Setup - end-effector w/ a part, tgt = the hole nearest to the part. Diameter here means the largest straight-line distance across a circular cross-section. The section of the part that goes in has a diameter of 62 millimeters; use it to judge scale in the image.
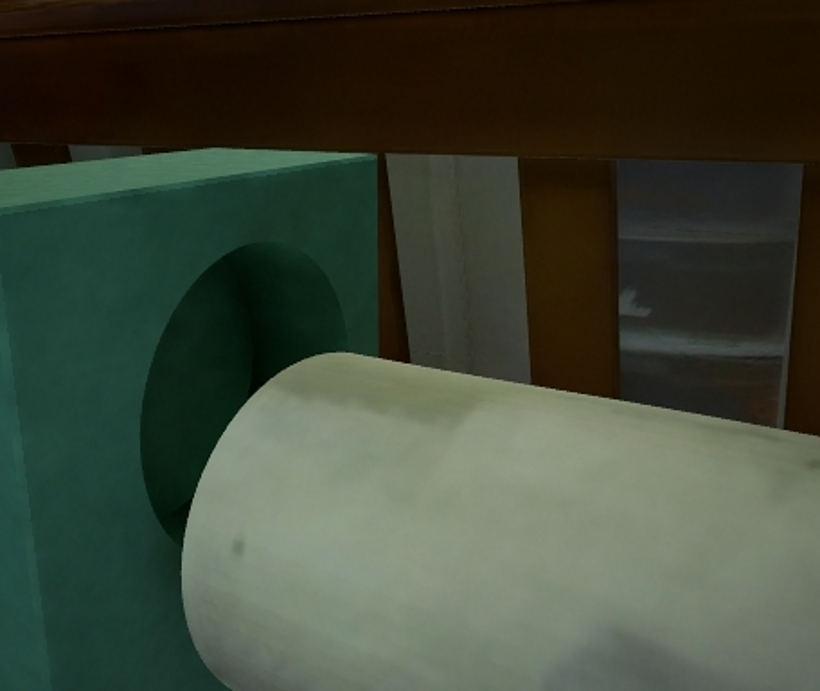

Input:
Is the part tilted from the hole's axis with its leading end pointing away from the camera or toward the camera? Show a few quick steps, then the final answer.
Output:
If it were straight, the part would be seen about 58° from end-on
It's seen about 51° from end-on
Its back end leans 58 - 51 = 7° toward the camera, so its leading end points away from the camera
Answer: away
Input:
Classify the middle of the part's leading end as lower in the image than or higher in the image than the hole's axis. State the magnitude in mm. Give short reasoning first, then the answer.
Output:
Leading end at [317, 523], hole at [259, 402]
Gap along the axis ≈ 21.1 mm
Pushed straight in, it lands at [227, 496]
Its miss has a component of 99.3 px down in the image
Scale that way ≈ 5.26 px/mm
Offset = 99.3 / 5.26 = 18.9 mm
Answer: 18.9 mm lower
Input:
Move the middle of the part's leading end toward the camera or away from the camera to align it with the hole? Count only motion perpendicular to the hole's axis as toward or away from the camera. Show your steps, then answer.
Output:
Leading end at [317, 523], hole at [259, 402]
Gap along the axis ≈ 21.1 mm
Pushed straight in, it lands at [227, 496]
Its miss has a component of 6.2 px toward the camera
Scale that way ≈ 3.18 px/mm
Offset = 6.2 / 3.18 = 1.9 mm
Answer: away
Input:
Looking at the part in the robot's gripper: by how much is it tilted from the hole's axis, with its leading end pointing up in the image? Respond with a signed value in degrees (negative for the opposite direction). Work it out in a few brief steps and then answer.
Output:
Leading end at [317, 523]
50 mm back along its center line: [572, 612]
If it were straight, that would be at [590, 603]
The difference has a component of 10.0 px down in the image
At about 6.96 px/mm, that's 10.0 / 6.96 = 1.4 mm
Its back end leans asin(1.4 / 50) = 2° that way, so its leading end points up in the image
Answer: +2
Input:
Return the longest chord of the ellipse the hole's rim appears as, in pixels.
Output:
326
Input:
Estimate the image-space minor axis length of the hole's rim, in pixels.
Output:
199
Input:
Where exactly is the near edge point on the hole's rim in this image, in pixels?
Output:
[150, 365]
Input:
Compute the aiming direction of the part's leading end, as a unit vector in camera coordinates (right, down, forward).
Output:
[-0.76, -0.13, 0.63]
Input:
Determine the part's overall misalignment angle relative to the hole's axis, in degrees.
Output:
8
